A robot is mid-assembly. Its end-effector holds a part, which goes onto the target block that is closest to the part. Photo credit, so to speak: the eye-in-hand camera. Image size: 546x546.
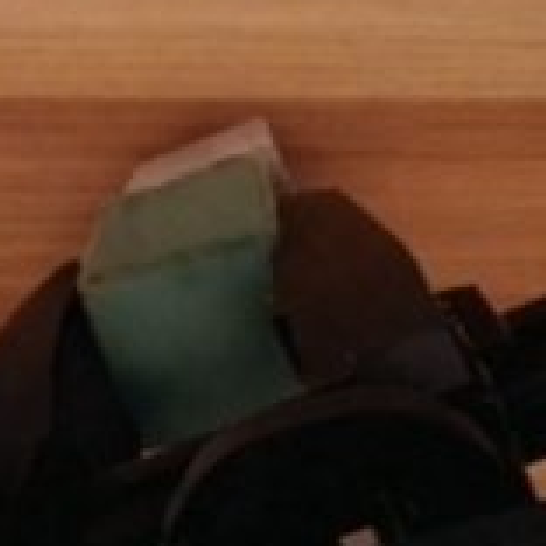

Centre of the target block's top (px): (224, 240)
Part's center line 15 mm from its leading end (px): (204, 294)
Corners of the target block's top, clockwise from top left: (117, 198), (272, 136), (329, 281), (178, 342)
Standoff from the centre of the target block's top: 3.1 mm
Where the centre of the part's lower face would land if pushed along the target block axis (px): (205, 244)
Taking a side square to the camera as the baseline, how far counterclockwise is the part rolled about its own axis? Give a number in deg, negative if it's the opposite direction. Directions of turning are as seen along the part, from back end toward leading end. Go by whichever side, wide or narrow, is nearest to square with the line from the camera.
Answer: 17
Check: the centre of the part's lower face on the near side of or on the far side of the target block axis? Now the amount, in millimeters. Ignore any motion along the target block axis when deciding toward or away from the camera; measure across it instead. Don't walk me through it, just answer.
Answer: 0.7 mm to the far side
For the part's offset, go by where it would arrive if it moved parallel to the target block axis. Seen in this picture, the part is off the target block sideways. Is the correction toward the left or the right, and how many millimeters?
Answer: Toward the right, 3.5 mm
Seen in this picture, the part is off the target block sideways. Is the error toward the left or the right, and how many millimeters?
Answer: Toward the left, 3.5 mm
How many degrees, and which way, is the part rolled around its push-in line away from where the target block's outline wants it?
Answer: 6° clockwise.
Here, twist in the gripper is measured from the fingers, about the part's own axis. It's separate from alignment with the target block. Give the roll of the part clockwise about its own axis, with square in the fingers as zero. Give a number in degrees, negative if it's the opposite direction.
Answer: 8
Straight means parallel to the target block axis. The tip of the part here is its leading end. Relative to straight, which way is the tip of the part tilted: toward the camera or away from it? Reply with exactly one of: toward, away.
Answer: toward
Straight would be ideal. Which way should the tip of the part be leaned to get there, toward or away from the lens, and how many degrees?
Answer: Away from the lens, 9°
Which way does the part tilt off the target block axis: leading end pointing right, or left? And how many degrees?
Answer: 0 degrees
